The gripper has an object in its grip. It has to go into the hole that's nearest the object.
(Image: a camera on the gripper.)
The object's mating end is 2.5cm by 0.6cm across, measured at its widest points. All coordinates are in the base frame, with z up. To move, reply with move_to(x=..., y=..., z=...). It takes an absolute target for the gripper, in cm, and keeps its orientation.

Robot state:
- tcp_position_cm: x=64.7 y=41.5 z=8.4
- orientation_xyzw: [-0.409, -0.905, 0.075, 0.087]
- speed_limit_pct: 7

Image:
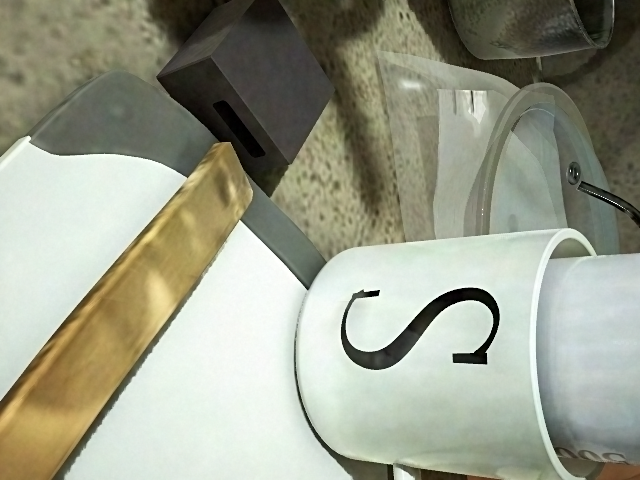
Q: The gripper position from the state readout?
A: x=64.7 y=41.5 z=8.4

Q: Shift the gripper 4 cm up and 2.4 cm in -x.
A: move_to(x=62.3, y=41.5, z=12.4)
